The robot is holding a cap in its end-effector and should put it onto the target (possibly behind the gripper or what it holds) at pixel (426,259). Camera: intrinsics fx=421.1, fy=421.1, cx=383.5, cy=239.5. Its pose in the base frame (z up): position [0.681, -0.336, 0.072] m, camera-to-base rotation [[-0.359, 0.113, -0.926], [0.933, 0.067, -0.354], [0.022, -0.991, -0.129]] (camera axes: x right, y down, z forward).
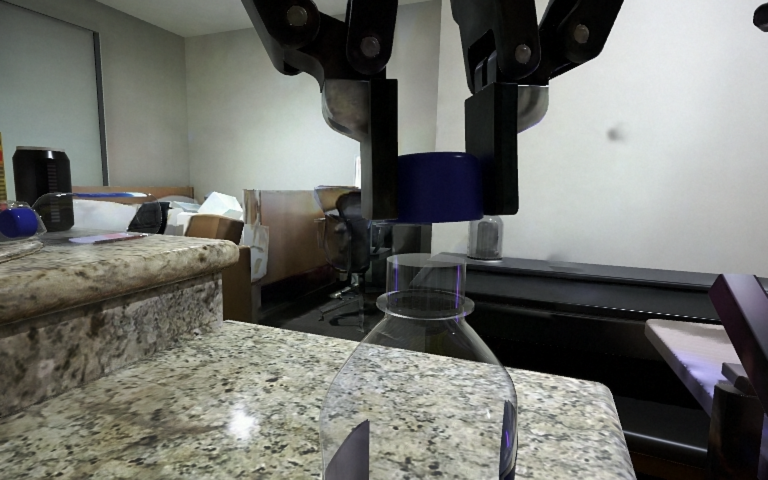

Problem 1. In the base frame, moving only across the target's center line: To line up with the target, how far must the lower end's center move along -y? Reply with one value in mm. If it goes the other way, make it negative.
2
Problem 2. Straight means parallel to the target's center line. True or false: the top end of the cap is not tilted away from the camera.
False
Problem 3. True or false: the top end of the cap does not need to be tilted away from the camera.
True
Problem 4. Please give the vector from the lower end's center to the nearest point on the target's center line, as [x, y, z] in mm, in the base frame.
[-0.5, -1.8, 0.0]
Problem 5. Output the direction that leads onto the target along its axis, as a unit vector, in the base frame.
[0.00, 0.00, -1.00]
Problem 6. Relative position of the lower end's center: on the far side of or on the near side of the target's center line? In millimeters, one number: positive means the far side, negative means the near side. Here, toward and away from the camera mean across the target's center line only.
-1
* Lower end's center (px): (432, 220)
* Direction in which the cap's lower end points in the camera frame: [0.04, 1.00, 0.08]
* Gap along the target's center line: 13 mm
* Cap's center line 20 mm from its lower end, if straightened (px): (435, 156)
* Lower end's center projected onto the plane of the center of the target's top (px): (431, 260)
